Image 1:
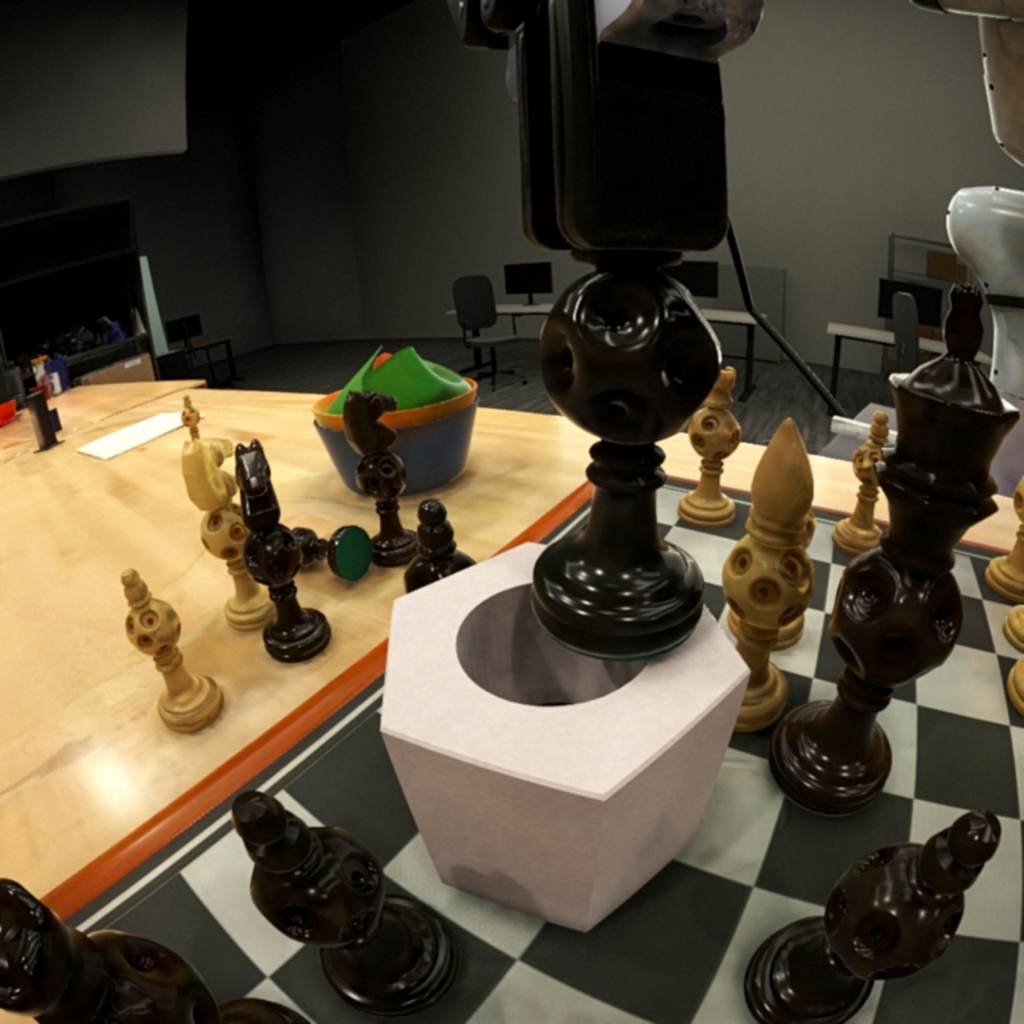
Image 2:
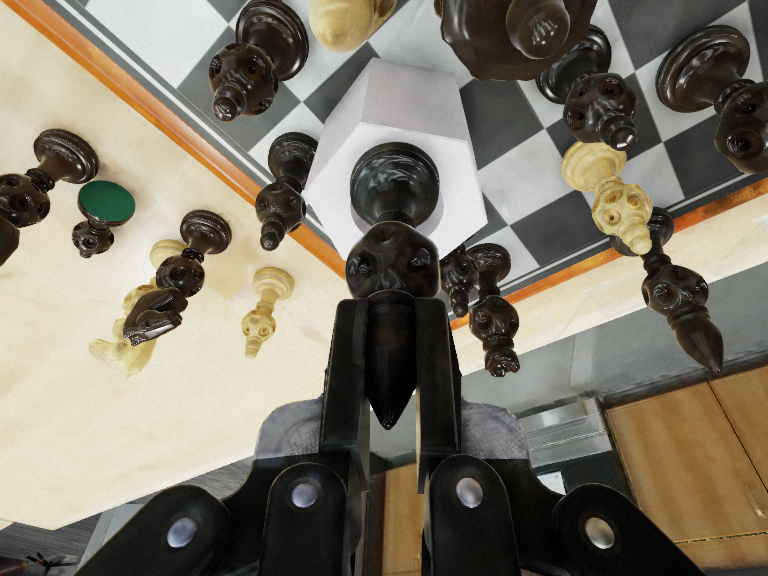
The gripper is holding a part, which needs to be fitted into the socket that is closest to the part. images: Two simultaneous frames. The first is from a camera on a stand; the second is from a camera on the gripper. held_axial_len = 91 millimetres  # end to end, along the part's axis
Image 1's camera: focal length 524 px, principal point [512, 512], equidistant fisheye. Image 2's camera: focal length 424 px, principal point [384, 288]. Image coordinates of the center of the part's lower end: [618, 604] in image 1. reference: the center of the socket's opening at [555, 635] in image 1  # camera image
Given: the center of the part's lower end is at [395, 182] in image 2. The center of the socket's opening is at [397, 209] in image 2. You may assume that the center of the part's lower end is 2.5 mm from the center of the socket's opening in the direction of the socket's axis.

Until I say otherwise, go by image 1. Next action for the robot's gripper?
Shift the part 11.4 mm left and 6.0 mm towards the camera. Then push it straight in.
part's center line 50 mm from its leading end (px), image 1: [630, 325]
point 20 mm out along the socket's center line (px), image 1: [552, 538]
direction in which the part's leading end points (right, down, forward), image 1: [0.05, 0.89, 0.45]
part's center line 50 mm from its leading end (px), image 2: [393, 283]
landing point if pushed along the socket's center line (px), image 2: [395, 178]
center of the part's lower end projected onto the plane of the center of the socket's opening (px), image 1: [617, 615]
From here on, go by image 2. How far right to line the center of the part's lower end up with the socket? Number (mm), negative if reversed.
1.1
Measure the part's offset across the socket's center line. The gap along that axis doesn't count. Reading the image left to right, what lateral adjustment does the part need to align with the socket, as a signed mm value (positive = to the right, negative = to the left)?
+1.1 mm
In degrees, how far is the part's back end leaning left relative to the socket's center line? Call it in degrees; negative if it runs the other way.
-0.9
